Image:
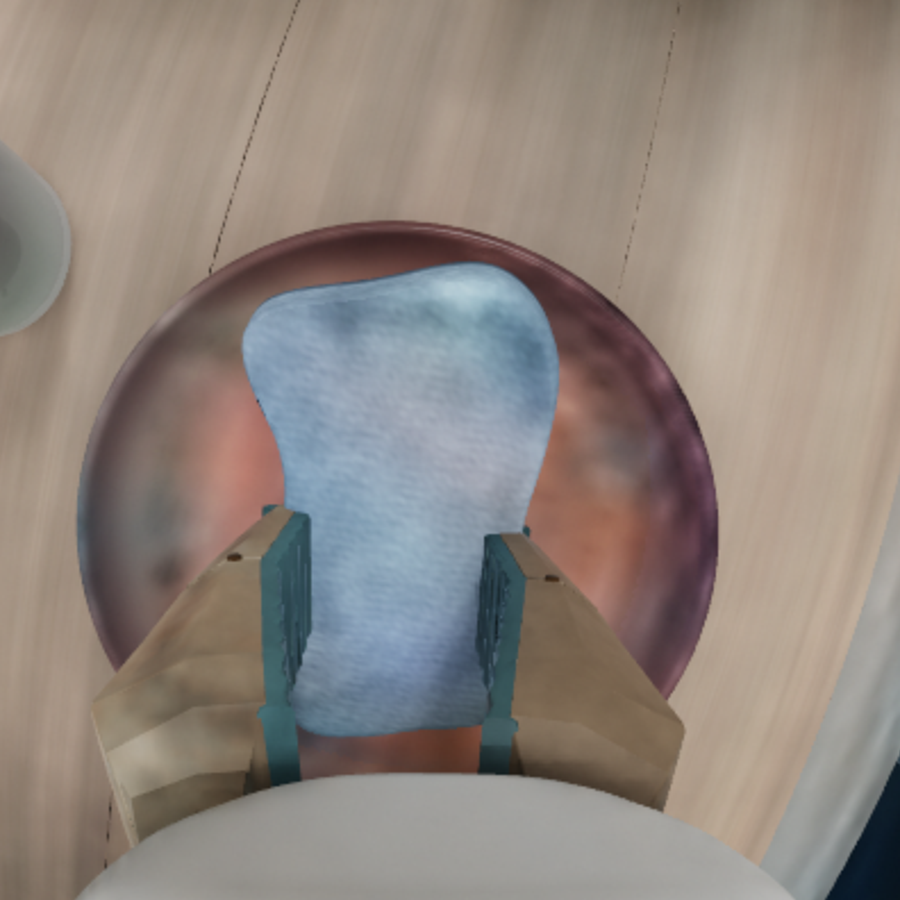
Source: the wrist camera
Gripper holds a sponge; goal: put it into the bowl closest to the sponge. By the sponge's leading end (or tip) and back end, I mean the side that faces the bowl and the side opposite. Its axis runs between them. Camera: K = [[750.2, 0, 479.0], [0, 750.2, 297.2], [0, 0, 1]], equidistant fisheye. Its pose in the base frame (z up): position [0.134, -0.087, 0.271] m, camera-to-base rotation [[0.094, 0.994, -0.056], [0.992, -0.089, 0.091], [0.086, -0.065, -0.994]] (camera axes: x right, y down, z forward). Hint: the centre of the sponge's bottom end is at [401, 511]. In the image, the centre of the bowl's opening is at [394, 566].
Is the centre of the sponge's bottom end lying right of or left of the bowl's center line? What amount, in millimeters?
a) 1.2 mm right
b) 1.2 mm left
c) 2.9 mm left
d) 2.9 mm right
d

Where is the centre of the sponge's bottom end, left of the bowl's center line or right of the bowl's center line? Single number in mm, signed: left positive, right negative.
-2.9

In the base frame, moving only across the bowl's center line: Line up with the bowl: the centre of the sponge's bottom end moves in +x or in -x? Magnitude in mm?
22.7 mm +x

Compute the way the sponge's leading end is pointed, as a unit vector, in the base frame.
[-0.20, 0.03, -0.98]

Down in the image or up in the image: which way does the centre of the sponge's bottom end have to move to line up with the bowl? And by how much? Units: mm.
23.1 mm down

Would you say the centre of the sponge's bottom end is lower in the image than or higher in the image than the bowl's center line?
higher

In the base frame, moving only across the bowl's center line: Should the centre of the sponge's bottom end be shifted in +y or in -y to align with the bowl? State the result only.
-y

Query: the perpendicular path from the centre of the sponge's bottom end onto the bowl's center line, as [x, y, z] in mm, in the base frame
[22.7, -5.0, 0.0]

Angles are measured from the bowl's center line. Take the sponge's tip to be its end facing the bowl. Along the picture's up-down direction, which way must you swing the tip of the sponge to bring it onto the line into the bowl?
Downward

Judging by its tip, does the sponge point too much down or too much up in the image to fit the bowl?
up

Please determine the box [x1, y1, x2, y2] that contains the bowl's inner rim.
[84, 234, 708, 831]

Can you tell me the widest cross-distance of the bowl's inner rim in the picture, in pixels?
625

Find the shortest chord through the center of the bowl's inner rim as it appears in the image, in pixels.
593

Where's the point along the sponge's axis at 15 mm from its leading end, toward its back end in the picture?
[400, 536]

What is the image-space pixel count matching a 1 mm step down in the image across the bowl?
3.1

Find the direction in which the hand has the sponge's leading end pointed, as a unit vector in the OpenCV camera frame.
[-0.07, -0.14, 0.99]

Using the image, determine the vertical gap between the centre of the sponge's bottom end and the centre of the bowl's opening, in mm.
26.4

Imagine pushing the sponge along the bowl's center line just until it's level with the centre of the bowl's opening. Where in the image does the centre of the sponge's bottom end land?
[403, 492]

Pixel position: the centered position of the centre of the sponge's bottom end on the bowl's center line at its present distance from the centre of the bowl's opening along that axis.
[392, 594]
